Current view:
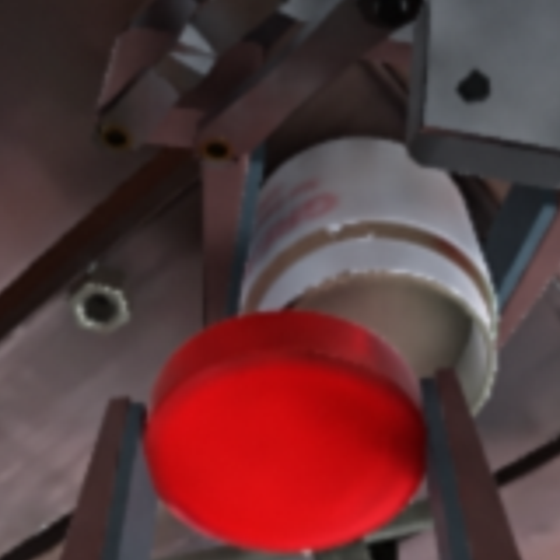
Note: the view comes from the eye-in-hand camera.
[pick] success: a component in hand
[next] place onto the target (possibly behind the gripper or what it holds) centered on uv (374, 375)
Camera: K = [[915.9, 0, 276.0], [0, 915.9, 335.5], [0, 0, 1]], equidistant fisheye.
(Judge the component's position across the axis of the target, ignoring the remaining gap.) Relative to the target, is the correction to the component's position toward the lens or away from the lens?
Toward the lens

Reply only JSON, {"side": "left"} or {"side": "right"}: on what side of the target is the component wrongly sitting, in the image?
{"side": "left"}

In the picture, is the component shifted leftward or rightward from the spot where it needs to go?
It's shifted leftward.
